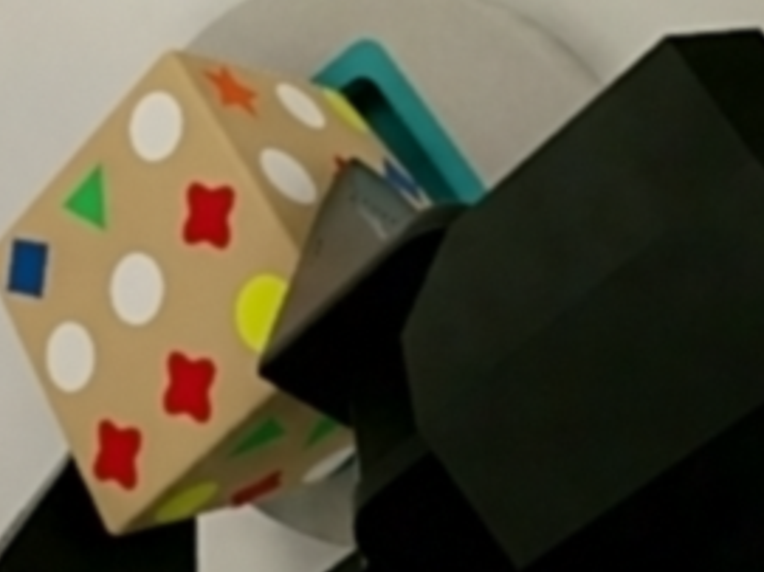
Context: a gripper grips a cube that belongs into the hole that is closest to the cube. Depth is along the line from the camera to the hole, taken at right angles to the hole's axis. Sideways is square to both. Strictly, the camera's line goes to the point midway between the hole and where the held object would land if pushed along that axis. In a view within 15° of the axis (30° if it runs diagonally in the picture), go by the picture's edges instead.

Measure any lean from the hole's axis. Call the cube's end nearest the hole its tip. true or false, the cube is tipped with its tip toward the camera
true
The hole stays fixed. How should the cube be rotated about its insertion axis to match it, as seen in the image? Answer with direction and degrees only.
clockwise 8 degrees
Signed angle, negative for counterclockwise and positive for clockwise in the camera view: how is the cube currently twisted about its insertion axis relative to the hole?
-8°
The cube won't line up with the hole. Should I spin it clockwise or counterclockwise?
Spin it 8° clockwise.
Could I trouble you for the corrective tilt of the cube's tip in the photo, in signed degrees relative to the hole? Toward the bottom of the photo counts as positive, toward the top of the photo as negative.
-10°
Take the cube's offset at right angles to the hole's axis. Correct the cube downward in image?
No
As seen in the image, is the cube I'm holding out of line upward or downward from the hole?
downward
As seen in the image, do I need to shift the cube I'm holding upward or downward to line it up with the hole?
upward
